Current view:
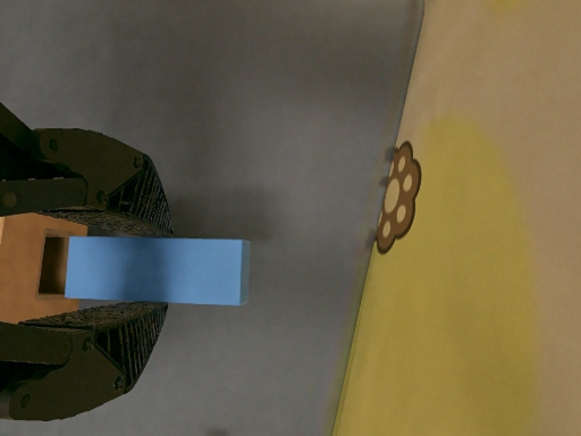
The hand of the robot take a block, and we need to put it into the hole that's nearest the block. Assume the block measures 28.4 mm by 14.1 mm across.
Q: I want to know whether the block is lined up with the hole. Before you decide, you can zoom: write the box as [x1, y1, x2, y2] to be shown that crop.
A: [0, 116, 320, 436]
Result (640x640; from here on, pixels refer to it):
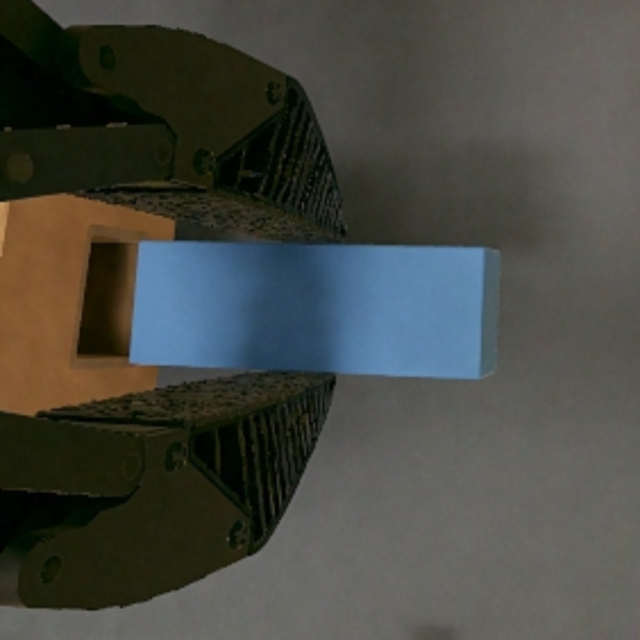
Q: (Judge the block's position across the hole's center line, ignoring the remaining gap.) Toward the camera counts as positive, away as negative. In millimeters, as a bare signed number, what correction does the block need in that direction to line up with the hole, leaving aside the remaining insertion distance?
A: -5.0
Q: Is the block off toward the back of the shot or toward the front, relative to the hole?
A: Toward the front
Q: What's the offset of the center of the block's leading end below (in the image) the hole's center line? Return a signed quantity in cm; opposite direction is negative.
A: 0.07
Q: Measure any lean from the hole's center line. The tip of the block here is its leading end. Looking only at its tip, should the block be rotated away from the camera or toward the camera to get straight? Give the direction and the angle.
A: Away from the camera, 12°
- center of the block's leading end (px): (152, 301)
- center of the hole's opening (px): (112, 297)
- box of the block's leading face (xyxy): [127, 240, 176, 364]
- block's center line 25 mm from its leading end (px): (249, 304)
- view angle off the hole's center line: 39°
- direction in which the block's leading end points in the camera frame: [-0.99, -0.01, 0.16]
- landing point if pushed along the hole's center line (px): (94, 299)
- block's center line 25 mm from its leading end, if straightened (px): (233, 303)
